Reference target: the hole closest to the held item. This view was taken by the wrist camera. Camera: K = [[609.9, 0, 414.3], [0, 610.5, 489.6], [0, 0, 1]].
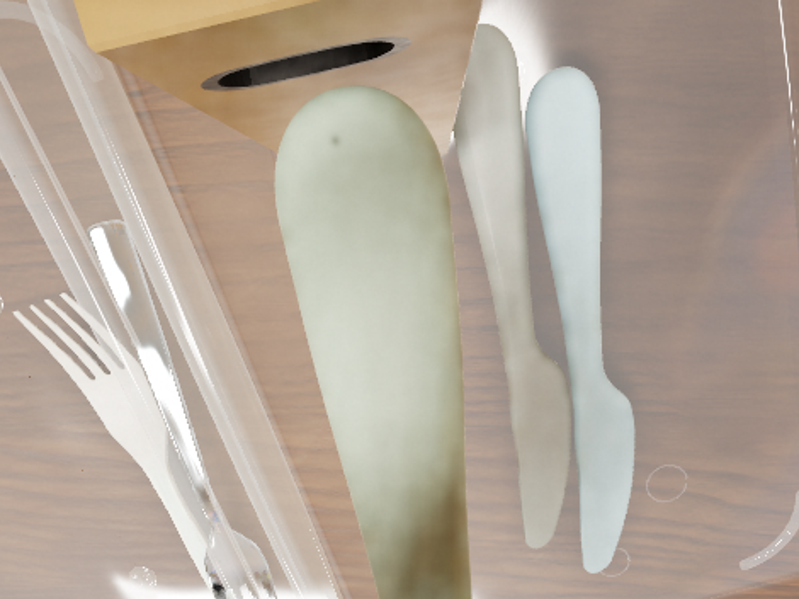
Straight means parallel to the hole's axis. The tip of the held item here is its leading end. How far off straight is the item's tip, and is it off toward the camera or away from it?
11°, away from the camera
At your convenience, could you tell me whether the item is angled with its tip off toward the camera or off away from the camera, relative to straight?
Away
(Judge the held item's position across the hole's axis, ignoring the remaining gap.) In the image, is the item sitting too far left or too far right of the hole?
Right
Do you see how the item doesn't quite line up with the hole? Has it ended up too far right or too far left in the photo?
It's ended up too far right.
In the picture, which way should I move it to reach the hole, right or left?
left
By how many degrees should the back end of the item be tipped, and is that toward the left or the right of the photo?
2°, toward the right.
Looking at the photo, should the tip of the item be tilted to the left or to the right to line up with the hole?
To the left.
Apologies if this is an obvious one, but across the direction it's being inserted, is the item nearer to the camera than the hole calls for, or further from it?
nearer
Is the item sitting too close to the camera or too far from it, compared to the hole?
Too close
